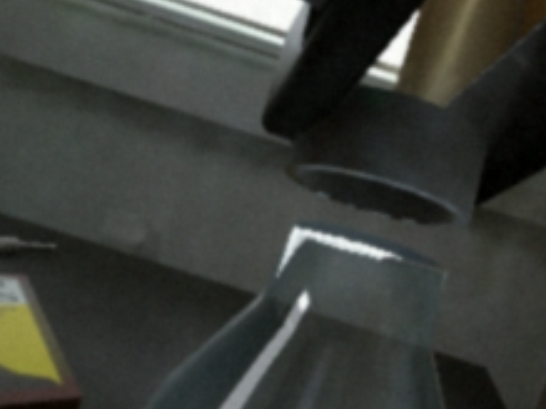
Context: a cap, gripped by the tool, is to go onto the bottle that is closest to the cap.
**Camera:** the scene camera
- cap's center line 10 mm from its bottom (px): (393, 140)
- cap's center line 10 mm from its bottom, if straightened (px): (396, 137)
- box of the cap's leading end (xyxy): [284, 164, 469, 227]
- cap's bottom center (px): (376, 198)
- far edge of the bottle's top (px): (374, 234)
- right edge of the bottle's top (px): (447, 271)
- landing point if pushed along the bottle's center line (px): (361, 244)
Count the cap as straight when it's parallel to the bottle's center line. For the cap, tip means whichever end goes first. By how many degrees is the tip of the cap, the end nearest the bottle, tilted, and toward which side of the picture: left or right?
2° to the right
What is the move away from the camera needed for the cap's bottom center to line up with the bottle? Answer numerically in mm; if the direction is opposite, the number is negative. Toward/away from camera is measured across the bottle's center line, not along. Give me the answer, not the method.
0.7
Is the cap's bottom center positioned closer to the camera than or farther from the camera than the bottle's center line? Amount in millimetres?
closer, 0.7 mm
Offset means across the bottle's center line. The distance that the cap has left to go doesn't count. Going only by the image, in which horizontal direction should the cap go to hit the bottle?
Rightward
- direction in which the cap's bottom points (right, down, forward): [-0.26, 0.94, -0.22]
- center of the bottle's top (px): (370, 246)
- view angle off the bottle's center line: 80°
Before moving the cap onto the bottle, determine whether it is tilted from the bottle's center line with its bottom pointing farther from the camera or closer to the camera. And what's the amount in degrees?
closer, 15°
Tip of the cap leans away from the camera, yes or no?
No
